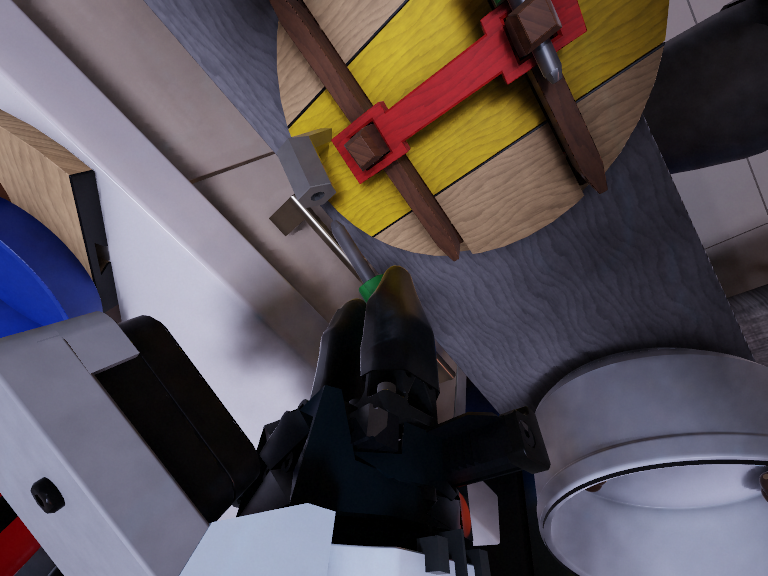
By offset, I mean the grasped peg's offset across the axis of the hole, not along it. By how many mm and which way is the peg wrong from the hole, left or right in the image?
1.9 mm right
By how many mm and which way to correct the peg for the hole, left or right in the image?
1.9 mm left
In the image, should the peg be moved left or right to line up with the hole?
Left
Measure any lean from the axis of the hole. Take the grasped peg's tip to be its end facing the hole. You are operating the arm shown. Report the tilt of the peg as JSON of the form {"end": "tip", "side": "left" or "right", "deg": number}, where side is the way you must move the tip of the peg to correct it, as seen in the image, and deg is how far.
{"end": "tip", "side": "right", "deg": 6.8}
